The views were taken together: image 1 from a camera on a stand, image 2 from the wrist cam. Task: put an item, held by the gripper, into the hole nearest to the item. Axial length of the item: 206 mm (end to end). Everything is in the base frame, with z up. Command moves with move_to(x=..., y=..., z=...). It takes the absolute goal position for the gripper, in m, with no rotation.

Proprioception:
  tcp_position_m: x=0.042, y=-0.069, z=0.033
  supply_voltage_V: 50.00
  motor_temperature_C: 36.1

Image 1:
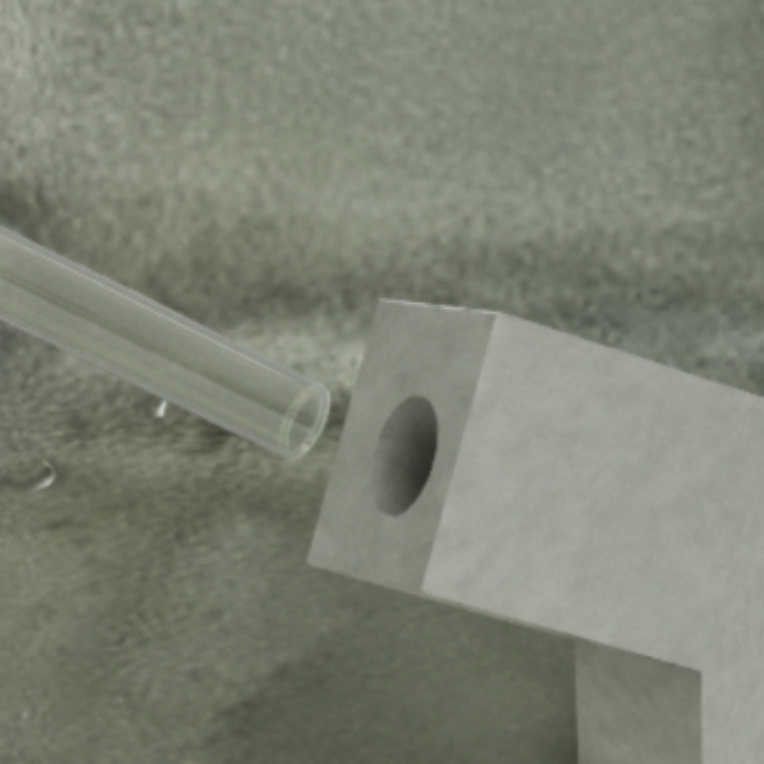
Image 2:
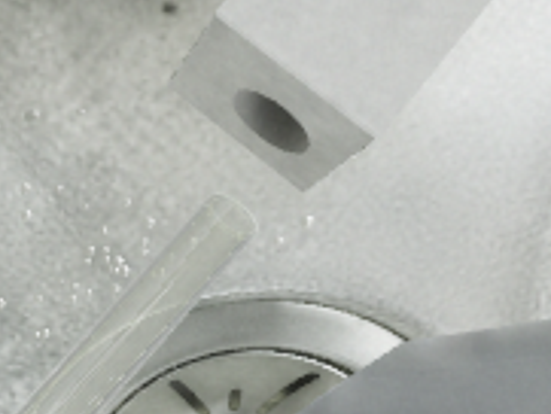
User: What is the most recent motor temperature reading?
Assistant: 36.1 C
